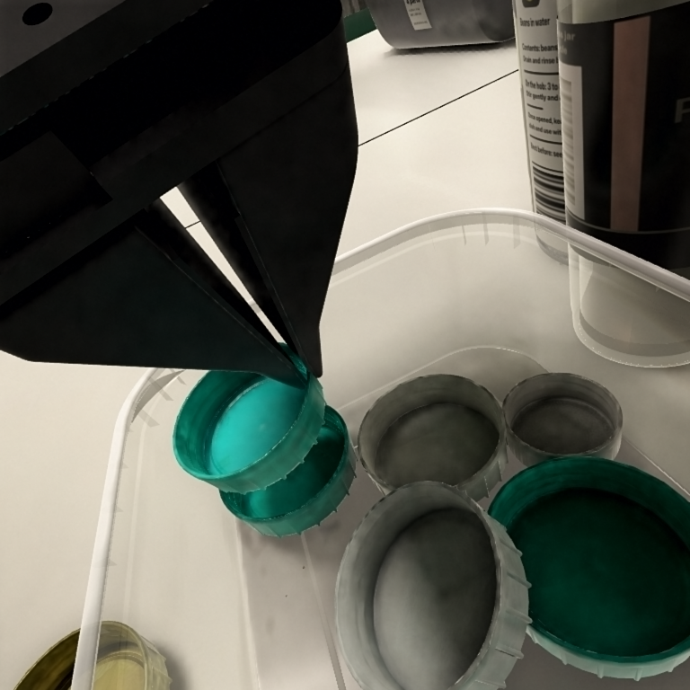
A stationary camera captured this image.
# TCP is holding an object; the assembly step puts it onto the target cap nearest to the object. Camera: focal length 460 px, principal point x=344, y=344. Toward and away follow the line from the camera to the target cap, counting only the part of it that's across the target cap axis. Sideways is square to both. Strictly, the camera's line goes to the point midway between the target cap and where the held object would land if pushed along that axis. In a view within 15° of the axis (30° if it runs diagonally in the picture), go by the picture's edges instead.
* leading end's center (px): x=263, y=426
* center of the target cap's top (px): x=282, y=453
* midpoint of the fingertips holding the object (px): x=298, y=366
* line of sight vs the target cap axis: 46 deg
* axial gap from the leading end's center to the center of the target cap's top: 12.6 mm
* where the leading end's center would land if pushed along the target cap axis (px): x=281, y=453
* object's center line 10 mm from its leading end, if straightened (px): x=246, y=402
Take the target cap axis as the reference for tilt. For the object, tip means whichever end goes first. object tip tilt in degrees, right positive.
8
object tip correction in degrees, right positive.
-8
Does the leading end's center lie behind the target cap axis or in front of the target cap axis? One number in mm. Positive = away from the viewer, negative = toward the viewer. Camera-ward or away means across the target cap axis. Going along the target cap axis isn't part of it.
0.2
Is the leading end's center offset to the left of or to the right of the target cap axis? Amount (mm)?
0.0 mm
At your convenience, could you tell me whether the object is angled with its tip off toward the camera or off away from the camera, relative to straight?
Away
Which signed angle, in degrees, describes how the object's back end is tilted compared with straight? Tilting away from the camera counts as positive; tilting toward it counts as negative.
-5°
